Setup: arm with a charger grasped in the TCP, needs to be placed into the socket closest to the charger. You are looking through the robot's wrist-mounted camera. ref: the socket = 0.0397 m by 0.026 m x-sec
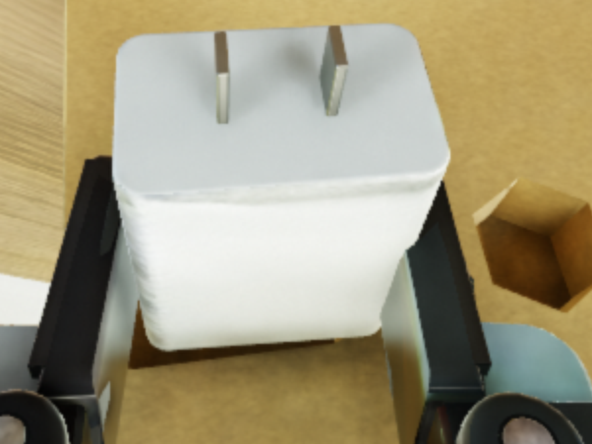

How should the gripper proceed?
Swing the charger's rear end 7° toward the camera, pivoting on its leading end. Turn it 3° counterclockwise, as seen from its rear end. Shift the charger 5.9 mm left. Then guide it straight in.
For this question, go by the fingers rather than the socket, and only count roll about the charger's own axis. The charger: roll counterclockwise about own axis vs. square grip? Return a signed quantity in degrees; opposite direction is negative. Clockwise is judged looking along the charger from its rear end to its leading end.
5
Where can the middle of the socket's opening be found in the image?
(226, 279)
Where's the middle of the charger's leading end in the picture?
(260, 274)
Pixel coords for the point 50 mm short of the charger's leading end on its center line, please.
(272, 89)
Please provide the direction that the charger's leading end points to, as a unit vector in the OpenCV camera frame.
[-0.03, 0.61, 0.79]
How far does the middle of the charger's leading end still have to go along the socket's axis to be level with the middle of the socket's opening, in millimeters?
4.6 mm
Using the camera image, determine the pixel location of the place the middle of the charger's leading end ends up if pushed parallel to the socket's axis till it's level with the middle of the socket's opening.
(259, 282)
